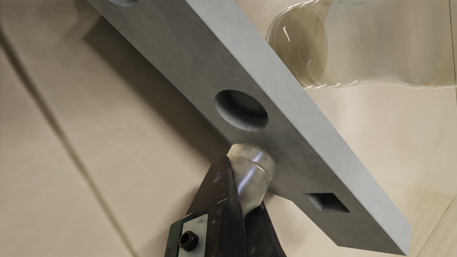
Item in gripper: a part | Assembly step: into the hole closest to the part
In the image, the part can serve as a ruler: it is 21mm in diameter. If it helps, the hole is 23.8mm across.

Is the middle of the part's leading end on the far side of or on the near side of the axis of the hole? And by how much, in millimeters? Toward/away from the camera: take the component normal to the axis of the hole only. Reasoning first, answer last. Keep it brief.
Leading end at [255, 154], hole at [240, 111]
Gap along the axis ≈ 7.1 mm
Pushed straight in, it lands at [261, 141]
Its miss has a component of 16.9 px to the far side
Scale that way ≈ 1.31 px/mm
Offset = 16.9 / 1.31 = 12.9 mm
Answer: 12.9 mm to the far side

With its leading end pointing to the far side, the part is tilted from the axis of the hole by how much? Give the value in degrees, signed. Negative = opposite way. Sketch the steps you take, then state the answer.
If it were straight, the part would be seen about 61° from end-on
It's seen about 68° from end-on
Its back end leans 68 - 61 = 7° to the far side, so its leading end points to the near side
Answer: -7
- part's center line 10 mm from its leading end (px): [245, 174]
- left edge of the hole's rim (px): [214, 98]
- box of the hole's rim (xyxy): [214, 89, 268, 131]
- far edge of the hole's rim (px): [234, 126]
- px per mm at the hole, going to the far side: 1.4
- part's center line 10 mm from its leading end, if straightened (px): [246, 173]
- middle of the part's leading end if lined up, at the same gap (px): [233, 124]
